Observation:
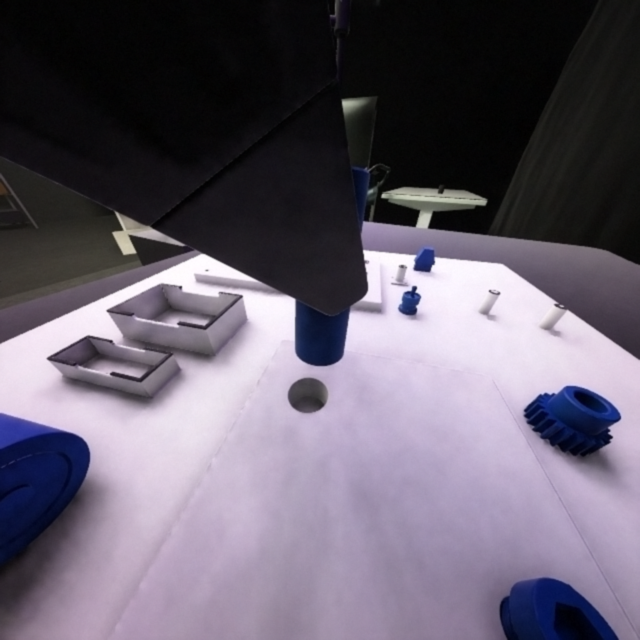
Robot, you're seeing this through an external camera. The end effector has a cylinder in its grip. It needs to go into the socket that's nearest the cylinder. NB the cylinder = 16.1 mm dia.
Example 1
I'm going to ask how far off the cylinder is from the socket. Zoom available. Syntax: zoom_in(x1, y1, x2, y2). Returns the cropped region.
zoom_in(220, 280, 400, 460)
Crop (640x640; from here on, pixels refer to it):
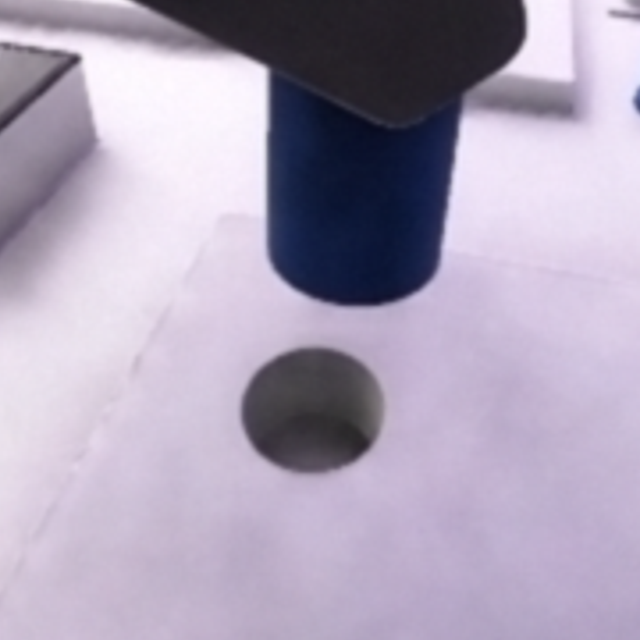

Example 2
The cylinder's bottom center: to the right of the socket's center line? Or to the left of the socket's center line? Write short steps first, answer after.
Bottom at (353, 251), socket at (313, 405)
Gap along the axis ≈ 27.4 mm
Pushed straight in, it lands at (346, 425)
Its miss has a component of 33.0 px right
Scale that way ≈ 8.58 px/mm
Offset = 33.0 / 8.58 = 3.8 mm
Answer: right

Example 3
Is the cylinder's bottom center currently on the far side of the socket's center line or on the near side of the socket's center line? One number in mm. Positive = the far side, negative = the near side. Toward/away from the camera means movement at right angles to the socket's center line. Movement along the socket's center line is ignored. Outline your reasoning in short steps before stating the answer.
Bottom at (353, 251), socket at (313, 405)
Gap along the axis ≈ 27.4 mm
Pushed straight in, it lands at (346, 425)
Its miss has a component of 20.4 px to the near side
Scale that way ≈ 7.55 px/mm
Offset = 20.4 / 7.55 = 2.7 mm
Answer: -2.7

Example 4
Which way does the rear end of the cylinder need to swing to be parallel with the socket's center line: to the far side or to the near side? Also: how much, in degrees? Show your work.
Bottom at (353, 251)
10 mm back along its center line: (360, 160)
If it were straight, that would be at (357, 166)
The difference has a component of 6.7 px to the far side
At about 6.94 px/mm, that's 6.7 / 6.94 = 1.0 mm
Its rear end leans asin(1.0 / 10) = 6° that way, so its bottom points to the near side
Answer: 6° to the near side

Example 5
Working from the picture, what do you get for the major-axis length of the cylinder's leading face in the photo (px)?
172

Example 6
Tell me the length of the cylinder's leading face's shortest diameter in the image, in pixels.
108

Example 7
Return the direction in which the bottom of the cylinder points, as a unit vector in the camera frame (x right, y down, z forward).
[-0.06, 0.87, 0.49]

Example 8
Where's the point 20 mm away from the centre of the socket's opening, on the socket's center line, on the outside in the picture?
(313, 285)
